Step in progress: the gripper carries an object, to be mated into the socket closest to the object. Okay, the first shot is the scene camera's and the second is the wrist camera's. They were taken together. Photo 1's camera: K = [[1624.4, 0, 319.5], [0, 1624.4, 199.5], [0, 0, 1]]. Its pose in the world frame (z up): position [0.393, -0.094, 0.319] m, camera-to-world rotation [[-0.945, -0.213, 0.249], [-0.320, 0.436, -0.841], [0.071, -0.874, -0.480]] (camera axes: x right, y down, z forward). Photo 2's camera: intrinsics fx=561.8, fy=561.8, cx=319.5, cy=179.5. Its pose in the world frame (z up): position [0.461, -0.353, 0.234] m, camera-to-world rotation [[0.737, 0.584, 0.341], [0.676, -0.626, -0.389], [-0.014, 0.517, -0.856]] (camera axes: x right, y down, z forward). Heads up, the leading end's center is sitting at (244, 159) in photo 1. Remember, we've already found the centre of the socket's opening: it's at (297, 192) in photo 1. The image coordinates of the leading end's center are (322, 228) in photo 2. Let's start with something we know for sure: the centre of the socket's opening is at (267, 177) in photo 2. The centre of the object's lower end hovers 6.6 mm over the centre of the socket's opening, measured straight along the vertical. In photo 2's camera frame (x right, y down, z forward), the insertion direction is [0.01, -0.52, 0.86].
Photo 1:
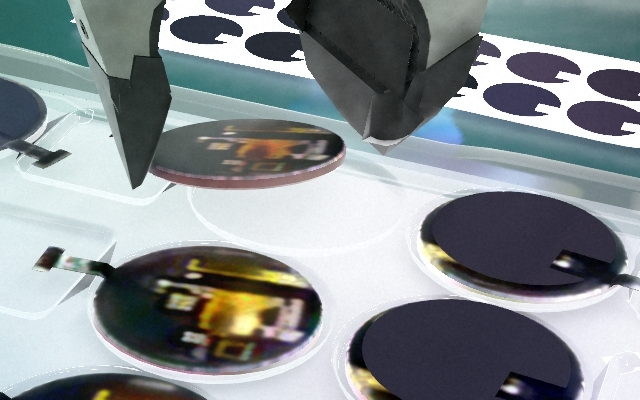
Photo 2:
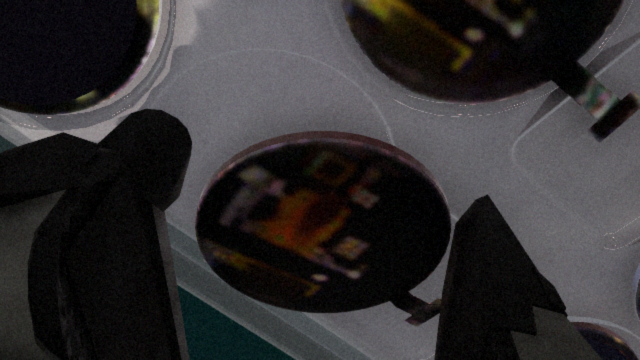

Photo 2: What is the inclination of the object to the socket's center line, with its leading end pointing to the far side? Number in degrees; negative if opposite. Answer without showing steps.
-11

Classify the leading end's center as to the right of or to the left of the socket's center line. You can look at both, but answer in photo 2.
Right

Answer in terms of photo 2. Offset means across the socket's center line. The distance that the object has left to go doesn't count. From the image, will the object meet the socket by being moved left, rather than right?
Yes

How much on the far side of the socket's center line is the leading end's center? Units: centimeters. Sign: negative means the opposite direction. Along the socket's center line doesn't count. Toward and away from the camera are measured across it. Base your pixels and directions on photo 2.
0.57

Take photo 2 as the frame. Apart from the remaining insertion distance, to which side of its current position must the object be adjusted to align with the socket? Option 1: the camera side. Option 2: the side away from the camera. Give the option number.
1

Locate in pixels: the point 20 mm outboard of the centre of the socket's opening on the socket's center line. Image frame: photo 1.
(303, 112)

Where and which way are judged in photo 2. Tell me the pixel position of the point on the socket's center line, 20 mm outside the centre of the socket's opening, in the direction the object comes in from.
(255, 242)

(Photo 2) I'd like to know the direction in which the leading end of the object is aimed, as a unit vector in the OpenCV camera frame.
[0.01, -0.68, 0.74]

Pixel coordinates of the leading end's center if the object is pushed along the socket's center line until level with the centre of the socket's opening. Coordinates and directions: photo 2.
(323, 208)

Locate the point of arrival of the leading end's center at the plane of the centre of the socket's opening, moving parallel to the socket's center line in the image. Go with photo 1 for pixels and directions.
(242, 184)
